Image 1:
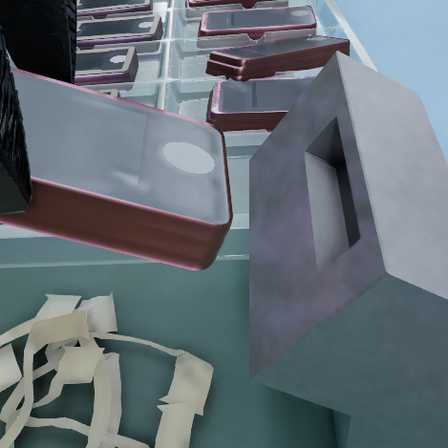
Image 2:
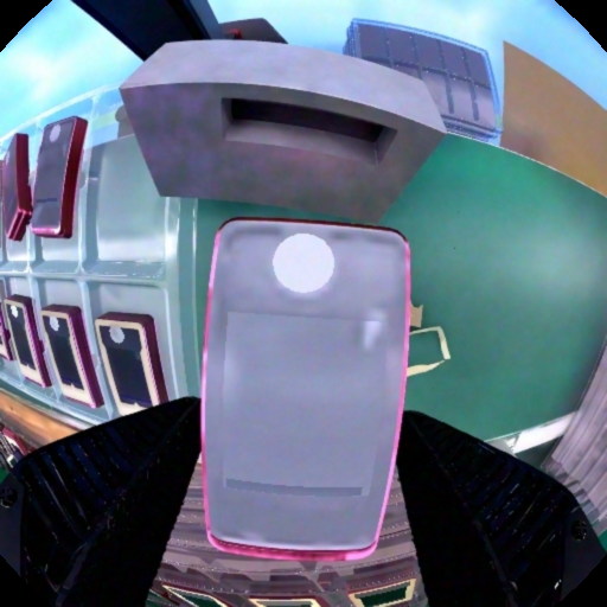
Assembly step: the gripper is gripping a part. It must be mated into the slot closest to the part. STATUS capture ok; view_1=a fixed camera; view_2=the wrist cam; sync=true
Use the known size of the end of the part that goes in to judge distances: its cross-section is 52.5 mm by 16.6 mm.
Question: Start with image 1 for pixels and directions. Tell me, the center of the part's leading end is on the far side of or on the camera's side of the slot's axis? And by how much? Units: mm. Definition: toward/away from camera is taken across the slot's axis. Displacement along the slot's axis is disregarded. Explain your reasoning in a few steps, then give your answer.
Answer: Image 1: leading end at [220, 194], slot at [328, 188]
Image 2: leading end at [313, 230], slot at [307, 129]
Let g be the gap along the axis, d the offset away from image 1's camera, and s the offset downward in image 1
s ≈ 14.4 mm
In image 1 it looks 26.3 mm out along the axis: 0.88 g + 0.47 d - 0.02 s = 26.3
In image 2 it looks 5.0 mm across the axis (right is positive): -0.85 d + 0.52 s = 5.0
Solving: g = 28.7 mm, d = 2.9 mm
=> far side, 2.9 mm

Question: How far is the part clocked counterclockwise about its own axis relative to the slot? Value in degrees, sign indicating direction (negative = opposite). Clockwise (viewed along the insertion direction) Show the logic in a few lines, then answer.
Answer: Across its leading end, its midline runs from [210, 215] to [230, 171]
Matched to the slot, that would run from [210, 212] to [230, 174]
So it's rolled about 9° counterclockwise
=> 9

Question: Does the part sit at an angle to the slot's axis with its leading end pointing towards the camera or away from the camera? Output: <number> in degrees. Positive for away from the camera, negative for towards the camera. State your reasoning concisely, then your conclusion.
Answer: If it were straight, the part would be seen about 72° from end-on
It's seen about 76° from end-on
Its back end leans 76 - 72 = 4° away from the camera, so its leading end points towards the camera
=> -4

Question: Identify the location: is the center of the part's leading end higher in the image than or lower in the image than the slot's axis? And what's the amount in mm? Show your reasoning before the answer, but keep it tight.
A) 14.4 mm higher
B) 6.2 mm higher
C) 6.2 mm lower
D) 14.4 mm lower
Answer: Leading end at [220, 194], slot at [328, 188]
Gap along the axis ≈ 28.6 mm
Pushed straight in, it lands at [302, 230]
Its miss has a component of 48.4 px down in the image
Scale that way ≈ 3.37 px/mm
Offset = 48.4 / 3.37 = 14.4 mm
=> D

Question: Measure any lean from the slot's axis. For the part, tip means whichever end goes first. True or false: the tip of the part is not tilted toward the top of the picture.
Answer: False

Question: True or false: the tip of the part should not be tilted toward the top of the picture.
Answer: True

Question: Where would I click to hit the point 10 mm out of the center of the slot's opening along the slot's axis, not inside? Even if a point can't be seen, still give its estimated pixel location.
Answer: [299, 175]

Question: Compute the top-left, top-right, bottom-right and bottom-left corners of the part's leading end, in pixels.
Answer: [225, 129], [236, 225], [213, 272], [208, 171]

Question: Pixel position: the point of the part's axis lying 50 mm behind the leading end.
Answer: [50, 149]

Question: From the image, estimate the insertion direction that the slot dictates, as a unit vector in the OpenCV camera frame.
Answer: [0.90, 0.38, 0.22]

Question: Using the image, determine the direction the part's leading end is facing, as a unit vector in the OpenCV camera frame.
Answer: [0.96, 0.25, 0.13]

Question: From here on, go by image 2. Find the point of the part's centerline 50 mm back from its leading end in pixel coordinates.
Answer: [301, 407]

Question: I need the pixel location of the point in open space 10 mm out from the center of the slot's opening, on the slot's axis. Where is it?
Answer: [304, 150]

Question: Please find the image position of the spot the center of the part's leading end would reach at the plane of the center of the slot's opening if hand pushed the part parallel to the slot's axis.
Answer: [318, 161]
